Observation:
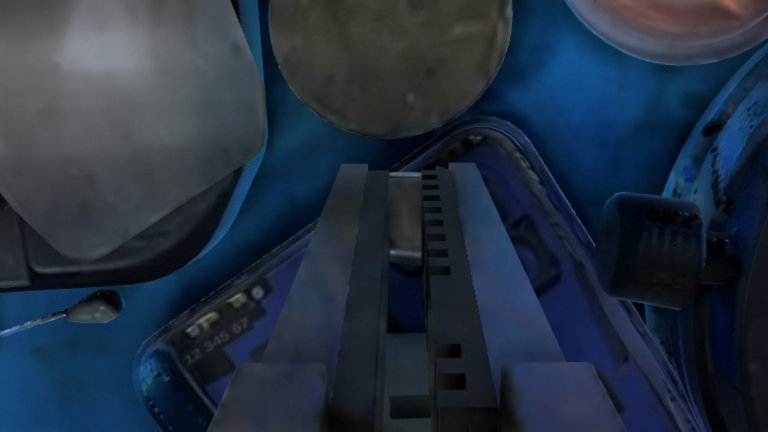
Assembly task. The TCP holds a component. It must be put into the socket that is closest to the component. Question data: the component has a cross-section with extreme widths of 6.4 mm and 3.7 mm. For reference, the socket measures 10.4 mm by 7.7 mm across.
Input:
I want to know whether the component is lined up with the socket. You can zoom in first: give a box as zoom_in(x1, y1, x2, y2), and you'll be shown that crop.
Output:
zoom_in(200, 32, 600, 432)
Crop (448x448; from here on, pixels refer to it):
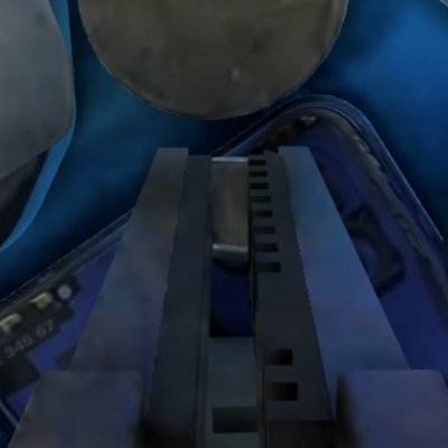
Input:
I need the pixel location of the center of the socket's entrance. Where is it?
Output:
(253, 419)
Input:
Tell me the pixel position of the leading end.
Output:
(233, 257)
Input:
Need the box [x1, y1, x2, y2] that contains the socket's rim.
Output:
[211, 405, 298, 433]
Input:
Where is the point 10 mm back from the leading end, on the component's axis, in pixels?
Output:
(234, 179)
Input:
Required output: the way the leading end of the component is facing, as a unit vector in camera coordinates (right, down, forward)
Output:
[0.00, 0.99, 0.17]
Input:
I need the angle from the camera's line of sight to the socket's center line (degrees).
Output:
66°
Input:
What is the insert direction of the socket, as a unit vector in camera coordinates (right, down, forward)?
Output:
[0.03, 0.99, 0.16]
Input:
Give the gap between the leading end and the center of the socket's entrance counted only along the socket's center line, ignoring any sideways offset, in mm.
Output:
19.8 mm
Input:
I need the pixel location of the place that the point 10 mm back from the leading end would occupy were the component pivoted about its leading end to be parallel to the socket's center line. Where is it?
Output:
(231, 179)
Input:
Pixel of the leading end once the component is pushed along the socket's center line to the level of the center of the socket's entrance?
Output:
(237, 407)
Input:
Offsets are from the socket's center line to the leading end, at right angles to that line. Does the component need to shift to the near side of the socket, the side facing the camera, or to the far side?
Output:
near
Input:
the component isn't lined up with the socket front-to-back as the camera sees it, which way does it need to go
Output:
forward, toward the camera
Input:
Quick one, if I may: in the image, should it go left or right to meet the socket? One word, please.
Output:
right
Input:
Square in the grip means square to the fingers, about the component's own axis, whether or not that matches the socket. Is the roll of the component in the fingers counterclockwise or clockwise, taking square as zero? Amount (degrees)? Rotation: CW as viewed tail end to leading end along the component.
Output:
clockwise, 10°
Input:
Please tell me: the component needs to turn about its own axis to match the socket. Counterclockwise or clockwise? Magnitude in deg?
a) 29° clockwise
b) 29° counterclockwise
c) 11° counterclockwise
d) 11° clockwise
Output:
c
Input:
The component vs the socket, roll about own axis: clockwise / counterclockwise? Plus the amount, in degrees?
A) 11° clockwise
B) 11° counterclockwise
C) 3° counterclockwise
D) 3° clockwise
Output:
A
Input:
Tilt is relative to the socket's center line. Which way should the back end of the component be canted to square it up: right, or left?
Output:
It should be canted left.
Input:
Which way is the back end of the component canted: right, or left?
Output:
It's canted right.
